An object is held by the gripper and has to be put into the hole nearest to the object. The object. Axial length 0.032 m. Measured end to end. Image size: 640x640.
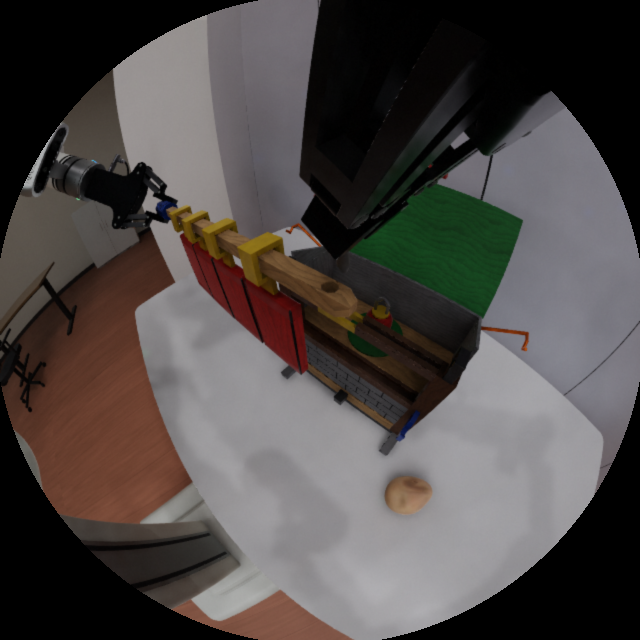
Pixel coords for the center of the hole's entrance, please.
(330, 286)
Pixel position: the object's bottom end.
(344, 272)
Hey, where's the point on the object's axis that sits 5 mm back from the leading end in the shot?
(343, 261)
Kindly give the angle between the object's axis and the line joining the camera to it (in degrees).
57.6 degrees
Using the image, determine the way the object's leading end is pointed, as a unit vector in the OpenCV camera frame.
[0.17, 0.71, 0.69]
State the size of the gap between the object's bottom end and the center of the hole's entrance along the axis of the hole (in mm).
1.3 mm
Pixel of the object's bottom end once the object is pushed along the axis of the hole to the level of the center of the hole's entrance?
(344, 274)
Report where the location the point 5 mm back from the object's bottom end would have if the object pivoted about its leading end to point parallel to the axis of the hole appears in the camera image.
(344, 261)
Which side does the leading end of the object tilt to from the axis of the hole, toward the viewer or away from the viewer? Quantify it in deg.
Toward, 3.2 degrees
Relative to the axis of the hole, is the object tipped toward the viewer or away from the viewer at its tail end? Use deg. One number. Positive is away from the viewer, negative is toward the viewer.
3.2
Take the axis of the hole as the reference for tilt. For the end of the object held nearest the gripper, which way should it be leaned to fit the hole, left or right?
right
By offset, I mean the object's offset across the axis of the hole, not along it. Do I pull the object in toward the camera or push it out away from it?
Pull it in toward the camera, 7.7 mm.
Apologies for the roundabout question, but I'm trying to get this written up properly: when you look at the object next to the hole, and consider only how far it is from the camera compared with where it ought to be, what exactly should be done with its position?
Move it closer to the camera
